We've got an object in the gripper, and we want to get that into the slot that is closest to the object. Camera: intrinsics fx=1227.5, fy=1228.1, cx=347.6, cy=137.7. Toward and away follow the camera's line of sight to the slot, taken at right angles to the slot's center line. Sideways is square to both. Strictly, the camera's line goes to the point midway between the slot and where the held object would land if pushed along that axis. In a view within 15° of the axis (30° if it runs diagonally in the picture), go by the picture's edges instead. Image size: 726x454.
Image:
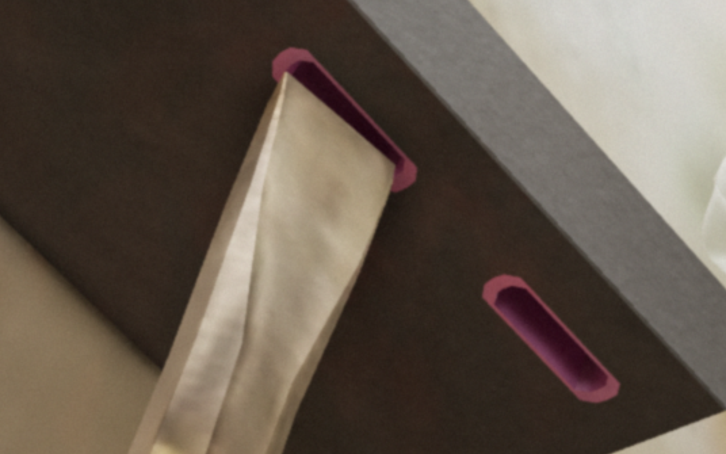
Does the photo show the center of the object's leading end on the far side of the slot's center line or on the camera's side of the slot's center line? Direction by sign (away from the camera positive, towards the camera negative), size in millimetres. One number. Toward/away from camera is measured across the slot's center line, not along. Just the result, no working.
-2.9
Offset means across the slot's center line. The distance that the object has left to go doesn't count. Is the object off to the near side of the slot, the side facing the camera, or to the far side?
near
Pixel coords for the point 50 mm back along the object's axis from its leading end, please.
(240, 369)
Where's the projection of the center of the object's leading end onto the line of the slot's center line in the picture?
(335, 134)
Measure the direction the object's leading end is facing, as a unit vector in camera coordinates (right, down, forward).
[0.25, -0.64, 0.73]
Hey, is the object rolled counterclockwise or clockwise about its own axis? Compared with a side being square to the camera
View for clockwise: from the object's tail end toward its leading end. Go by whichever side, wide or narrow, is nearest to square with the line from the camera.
Clockwise
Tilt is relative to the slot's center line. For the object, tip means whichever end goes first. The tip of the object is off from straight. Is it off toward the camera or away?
toward
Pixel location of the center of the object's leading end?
(340, 120)
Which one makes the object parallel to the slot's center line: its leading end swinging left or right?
Right
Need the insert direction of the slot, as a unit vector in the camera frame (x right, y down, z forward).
[0.34, -0.54, 0.77]
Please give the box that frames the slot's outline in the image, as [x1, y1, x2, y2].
[284, 60, 403, 180]
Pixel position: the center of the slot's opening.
(344, 121)
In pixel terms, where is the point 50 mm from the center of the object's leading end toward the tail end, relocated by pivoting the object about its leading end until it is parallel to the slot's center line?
(200, 332)
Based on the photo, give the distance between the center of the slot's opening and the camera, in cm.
19.6 cm
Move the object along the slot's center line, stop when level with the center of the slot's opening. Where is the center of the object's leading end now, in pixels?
(349, 107)
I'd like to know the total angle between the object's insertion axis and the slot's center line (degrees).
8°
